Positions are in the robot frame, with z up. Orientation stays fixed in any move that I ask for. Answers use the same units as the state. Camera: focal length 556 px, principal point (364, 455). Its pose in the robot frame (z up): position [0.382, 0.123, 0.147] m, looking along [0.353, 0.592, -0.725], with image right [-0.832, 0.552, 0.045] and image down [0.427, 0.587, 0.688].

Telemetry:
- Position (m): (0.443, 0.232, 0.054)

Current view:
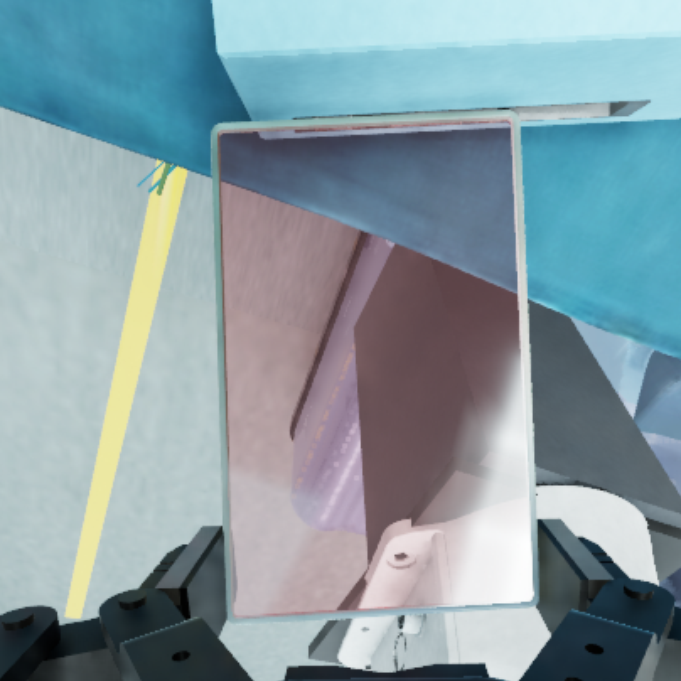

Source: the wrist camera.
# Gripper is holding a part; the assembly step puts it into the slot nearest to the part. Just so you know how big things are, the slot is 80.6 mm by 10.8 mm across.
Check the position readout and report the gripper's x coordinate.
0.443
